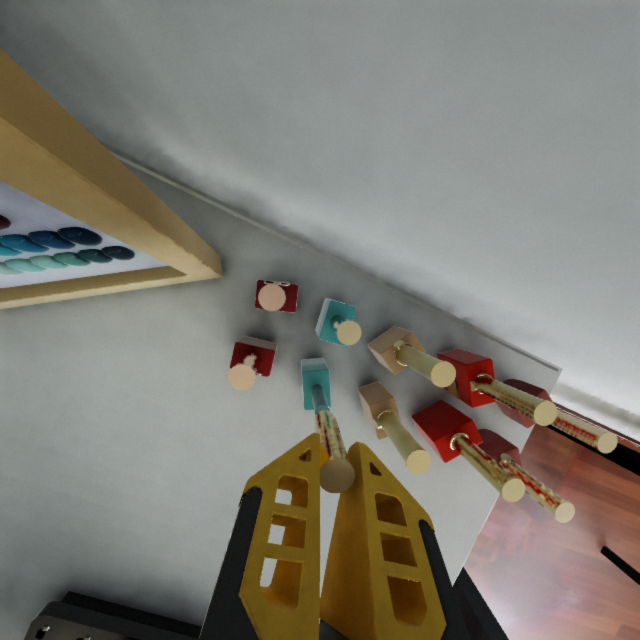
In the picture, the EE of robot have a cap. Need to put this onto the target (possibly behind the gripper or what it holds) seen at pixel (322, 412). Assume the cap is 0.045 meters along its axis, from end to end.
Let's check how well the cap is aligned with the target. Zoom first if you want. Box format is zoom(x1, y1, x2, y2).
zoom(280, 390, 380, 490)
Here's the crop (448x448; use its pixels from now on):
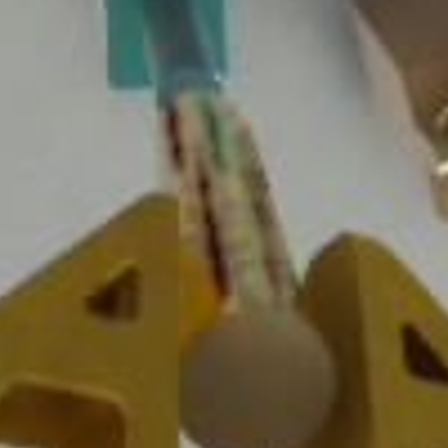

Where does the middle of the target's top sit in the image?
(189, 99)

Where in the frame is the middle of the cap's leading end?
(199, 137)

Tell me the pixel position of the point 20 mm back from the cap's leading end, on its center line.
(218, 227)

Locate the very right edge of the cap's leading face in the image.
(247, 124)

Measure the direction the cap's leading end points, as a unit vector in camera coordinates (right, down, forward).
[-0.09, -0.12, 0.99]

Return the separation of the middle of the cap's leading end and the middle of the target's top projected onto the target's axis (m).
0.0145 m

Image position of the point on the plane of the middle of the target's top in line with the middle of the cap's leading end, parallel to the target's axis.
(186, 87)

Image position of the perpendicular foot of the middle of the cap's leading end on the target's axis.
(202, 150)

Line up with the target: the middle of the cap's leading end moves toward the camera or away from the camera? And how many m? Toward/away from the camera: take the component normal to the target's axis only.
away, 0.0018 m

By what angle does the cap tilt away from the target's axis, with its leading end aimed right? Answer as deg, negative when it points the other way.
0.8

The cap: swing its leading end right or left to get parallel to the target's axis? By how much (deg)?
left, 0.8°

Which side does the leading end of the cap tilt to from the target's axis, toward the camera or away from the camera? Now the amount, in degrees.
toward, 0.9°

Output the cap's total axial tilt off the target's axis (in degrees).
1.2°
